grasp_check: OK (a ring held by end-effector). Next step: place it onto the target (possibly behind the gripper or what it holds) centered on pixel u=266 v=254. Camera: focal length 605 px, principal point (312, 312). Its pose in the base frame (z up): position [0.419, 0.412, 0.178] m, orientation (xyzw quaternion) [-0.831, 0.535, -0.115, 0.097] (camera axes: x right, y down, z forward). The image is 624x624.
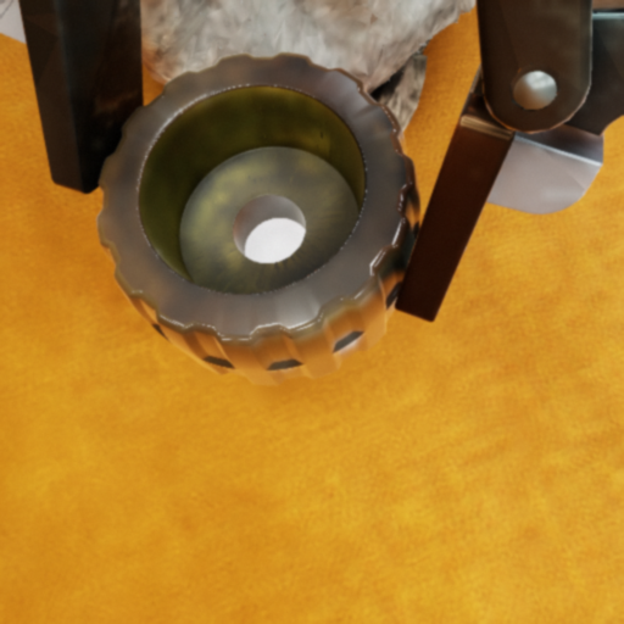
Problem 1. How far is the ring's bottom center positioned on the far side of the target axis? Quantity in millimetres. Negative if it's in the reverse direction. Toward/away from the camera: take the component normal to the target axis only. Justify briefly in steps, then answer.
Bottom at (278, 250), target at (266, 254)
Gap along the axis ≈ 7.9 mm
Pushed straight on, it lands at (277, 263)
Its miss has a component of 7.7 px toward the camera
Scale that way ≈ 3.9 px/mm
Offset = 7.7 / 3.9 = 2.0 mm
=> -2.0

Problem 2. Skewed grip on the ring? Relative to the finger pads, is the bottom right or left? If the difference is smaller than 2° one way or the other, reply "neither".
right

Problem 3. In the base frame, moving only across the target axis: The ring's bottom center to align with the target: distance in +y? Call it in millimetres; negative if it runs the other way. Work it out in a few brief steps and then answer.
Move right ≈ -2.7 mm, along [0.36, -0.93, 0.00]
Move away from the camera ≈ 2.0 mm, along [0.93, 0.36, 0.00]
y: -2.7 × -0.93 + 2.0 × 0.36 = 3.2 mm
=> 3.2

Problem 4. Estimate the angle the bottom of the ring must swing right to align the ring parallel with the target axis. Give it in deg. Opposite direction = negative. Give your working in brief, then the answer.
Bottom at (278, 250)
30 mm back along its center line: (251, 188)
If it were straight, that would be at (284, 186)
The difference has a component of 32.5 px left
At about 5.61 px/mm, that's 32.5 / 5.61 = 5.8 mm
Its top leans asin(5.8 / 30) = 11° that way, so its bottom points right
=> -11

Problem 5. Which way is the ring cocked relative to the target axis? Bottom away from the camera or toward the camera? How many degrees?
1° away

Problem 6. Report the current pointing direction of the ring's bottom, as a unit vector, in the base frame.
[0.09, -0.17, -0.98]

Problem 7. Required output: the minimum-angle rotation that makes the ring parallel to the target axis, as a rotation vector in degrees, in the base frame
[10, 5, 0]

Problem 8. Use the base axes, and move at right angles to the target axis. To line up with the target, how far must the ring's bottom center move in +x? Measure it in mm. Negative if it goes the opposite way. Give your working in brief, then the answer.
Move right ≈ -2.7 mm, along [0.36, -0.93, 0.00]
Move away from the camera ≈ 2.0 mm, along [0.93, 0.36, 0.00]
x: -2.7 × 0.36 + 2.0 × 0.93 = 0.9 mm
=> 0.9

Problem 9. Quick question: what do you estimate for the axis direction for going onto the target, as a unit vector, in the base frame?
[0.00, 0.00, -1.00]

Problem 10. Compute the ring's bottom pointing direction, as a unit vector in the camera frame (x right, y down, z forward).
[0.11, 0.28, 0.96]
